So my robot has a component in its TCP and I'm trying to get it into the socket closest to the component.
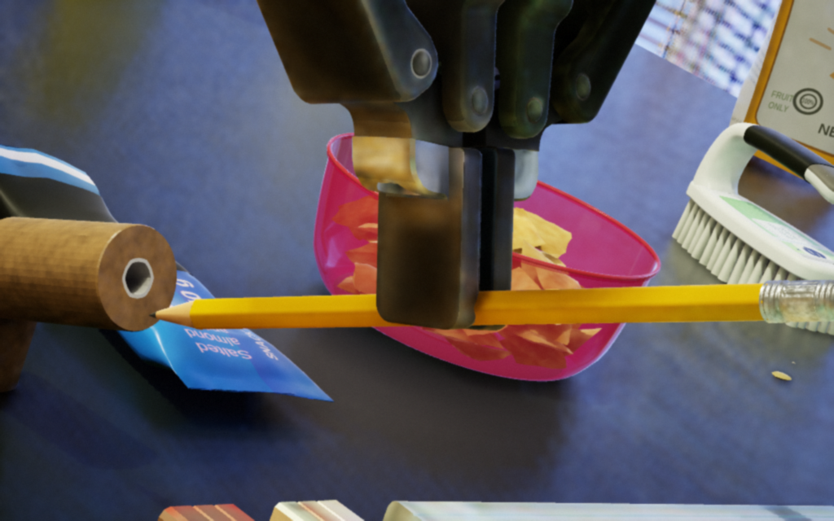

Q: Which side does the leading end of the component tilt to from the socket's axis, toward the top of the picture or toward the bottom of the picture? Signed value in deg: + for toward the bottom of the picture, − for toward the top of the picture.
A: 5
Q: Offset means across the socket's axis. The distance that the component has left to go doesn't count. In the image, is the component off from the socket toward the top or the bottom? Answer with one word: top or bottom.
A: bottom
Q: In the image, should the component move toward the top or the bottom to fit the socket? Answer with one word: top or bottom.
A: top
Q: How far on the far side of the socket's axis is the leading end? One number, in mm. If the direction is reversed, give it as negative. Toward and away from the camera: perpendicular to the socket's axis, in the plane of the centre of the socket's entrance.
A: -3.5
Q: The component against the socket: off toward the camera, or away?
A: toward the camera
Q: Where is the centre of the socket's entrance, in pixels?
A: (138, 278)
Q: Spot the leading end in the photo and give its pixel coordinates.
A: (149, 315)
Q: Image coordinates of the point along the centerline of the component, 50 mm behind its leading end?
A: (308, 311)
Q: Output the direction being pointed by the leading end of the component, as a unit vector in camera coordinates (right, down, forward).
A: [-0.76, 0.03, 0.64]
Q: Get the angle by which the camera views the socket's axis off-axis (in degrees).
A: 43°
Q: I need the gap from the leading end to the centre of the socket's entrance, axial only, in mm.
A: 8.9 mm
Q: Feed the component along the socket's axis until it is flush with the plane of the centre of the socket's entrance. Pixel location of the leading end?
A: (123, 312)
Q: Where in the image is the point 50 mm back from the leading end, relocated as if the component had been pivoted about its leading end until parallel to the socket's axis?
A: (307, 330)
